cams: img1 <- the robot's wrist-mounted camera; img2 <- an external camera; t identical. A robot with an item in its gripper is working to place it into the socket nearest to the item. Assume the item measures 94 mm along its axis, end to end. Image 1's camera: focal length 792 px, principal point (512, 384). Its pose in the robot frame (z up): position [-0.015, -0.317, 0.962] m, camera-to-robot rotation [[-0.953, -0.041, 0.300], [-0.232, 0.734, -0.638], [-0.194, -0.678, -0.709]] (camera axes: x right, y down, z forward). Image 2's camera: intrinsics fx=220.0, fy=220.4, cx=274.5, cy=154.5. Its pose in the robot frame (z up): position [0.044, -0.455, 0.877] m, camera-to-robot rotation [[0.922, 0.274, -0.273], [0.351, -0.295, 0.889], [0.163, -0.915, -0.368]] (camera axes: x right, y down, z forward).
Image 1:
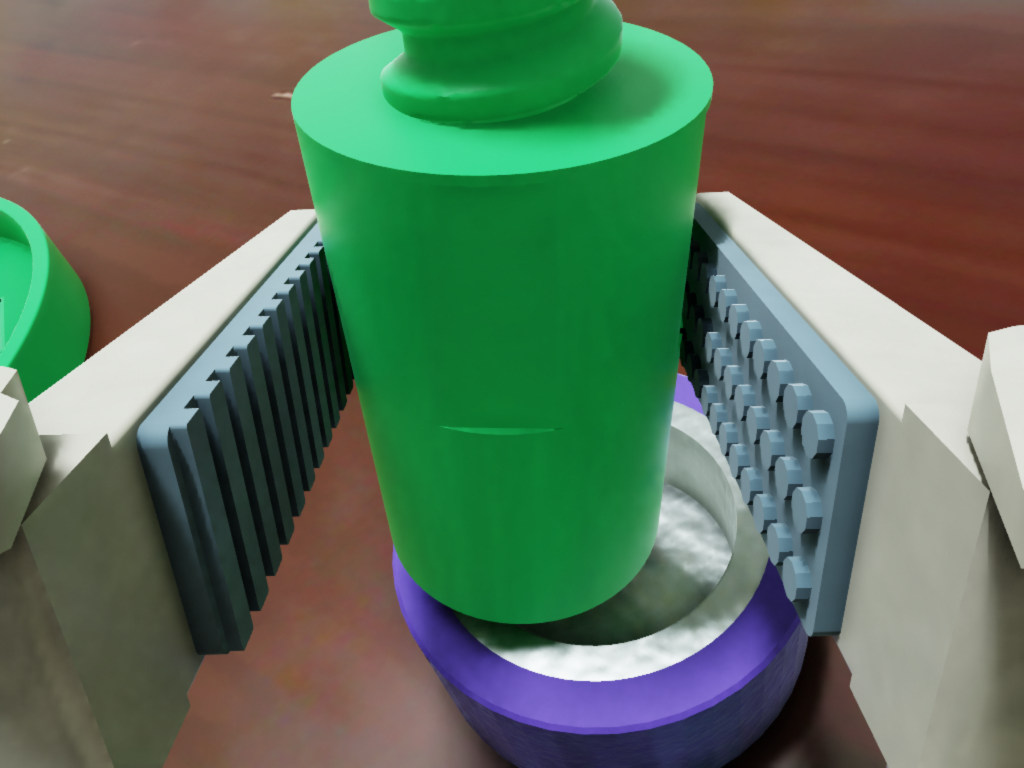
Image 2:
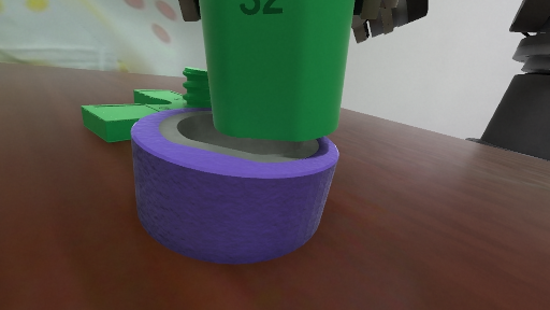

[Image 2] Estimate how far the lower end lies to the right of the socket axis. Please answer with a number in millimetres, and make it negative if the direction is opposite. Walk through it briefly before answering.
Lower end at (275, 119), socket at (243, 129)
Gap along the axis ≈ 5.7 mm
Pushed straight in, it lands at (273, 135)
Its miss has a component of 29.8 px to the right
Scale that way ≈ 2.81 px/mm
Offset = 29.8 / 2.81 = 10.6 mm
Final answer: 10.6

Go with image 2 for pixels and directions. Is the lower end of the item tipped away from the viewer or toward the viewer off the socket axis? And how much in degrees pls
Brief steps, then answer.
If it were straight, the item would be seen about 77° from end-on
It's seen about 74° from end-on
Its top leans 77 - 74 = 3° toward the viewer, so its lower end points away from the viewer
Final answer: 3° away

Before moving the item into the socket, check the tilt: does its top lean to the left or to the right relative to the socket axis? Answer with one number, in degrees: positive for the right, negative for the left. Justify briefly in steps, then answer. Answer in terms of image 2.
Lower end at (275, 119)
30 mm back along its center line: (276, 18)
If it were straight, that would be at (292, 21)
The difference has a component of 16.4 px to the left
At about 3.41 px/mm, that's 16.4 / 3.41 = 4.8 mm
Its top leans asin(4.8 / 30) = 9° that way, so its lower end points to the right
Final answer: -9

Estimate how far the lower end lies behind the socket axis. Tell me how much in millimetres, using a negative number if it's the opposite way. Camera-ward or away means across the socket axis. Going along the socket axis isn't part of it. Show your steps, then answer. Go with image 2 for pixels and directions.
Image 2: lower end at (275, 119), socket at (243, 129)
Image 1: lower end at (523, 505), socket at (595, 515)
Let g be the gap along the axis, d the offset away from image 2's camera, and s the offset to the right in image 2
s ≈ 10.6 mm
In image 2 it looks 4.9 mm out along the axis: 0.96 g + 0.28 d - 0.02 s = 4.9
In image 1 it looks 3.7 mm out along the axis: 0.56 g - 0.83 d - 0.04 s = 3.7
Solving: g = 5.7 mm, d = -1.1 mm
Final answer: -1.1

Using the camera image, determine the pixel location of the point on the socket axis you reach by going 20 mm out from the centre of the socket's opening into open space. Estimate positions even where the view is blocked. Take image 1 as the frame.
(578, 437)

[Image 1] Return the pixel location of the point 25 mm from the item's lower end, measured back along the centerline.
(517, 387)

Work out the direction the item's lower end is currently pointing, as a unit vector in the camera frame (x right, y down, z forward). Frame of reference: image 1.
[0.04, 0.75, 0.66]

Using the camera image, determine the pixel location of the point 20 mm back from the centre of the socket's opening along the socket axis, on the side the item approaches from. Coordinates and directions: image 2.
(250, 70)

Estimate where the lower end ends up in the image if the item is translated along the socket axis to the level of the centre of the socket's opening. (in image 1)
(530, 525)

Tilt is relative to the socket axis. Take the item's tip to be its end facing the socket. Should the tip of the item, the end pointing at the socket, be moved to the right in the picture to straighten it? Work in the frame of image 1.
Yes
